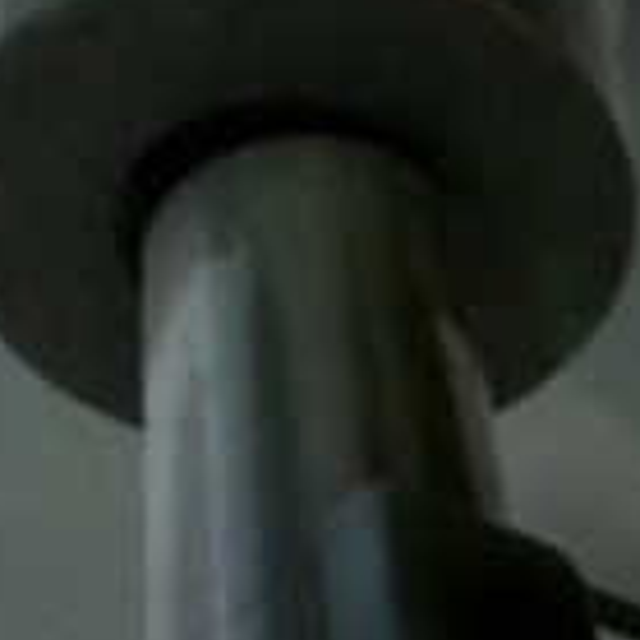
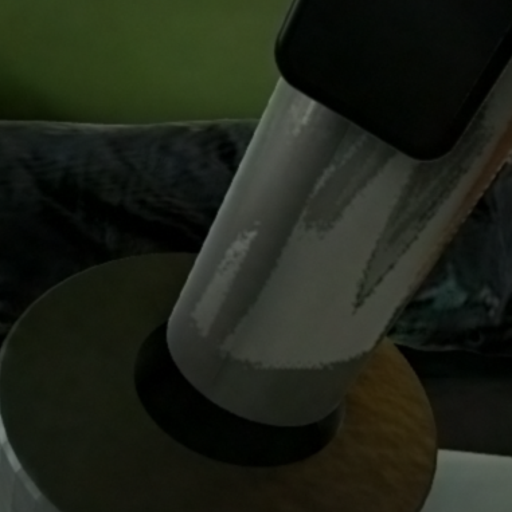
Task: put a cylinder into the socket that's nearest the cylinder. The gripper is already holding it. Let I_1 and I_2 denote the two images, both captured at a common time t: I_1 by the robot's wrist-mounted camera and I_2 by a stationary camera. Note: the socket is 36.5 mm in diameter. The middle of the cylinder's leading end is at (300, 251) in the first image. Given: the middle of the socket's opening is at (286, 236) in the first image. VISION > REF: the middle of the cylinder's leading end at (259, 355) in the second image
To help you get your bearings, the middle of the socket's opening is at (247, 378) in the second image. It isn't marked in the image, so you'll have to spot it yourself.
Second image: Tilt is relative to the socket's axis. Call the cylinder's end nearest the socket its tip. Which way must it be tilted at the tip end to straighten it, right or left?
right
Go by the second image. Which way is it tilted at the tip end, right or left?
left
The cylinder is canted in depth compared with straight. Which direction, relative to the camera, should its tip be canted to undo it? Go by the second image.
Away from the camera
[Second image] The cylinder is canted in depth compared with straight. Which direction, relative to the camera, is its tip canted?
Toward the camera
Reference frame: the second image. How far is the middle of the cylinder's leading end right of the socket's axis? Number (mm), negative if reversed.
0.5
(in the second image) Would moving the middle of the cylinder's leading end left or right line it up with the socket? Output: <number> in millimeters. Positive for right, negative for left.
-0.5
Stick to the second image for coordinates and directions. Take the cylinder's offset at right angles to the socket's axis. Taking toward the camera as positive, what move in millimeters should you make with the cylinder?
2.3 mm
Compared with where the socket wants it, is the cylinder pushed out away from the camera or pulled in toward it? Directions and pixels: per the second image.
Pushed out
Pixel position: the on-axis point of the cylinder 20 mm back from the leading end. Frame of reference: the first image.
(316, 399)
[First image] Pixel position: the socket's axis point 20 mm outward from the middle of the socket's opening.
(275, 378)
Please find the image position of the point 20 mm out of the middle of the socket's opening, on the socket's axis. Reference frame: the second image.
(281, 290)
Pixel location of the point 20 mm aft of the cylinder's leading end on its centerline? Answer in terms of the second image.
(310, 267)
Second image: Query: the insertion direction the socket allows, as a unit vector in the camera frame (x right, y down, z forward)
[-0.40, 0.76, 0.51]
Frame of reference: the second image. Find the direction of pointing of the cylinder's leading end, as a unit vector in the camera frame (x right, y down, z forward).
[-0.50, 0.75, 0.44]
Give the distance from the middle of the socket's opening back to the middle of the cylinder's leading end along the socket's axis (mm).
3.9
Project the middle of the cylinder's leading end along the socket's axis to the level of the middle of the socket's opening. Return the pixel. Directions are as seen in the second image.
(253, 371)
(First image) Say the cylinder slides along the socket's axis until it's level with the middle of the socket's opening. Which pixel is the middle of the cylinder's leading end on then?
(302, 225)
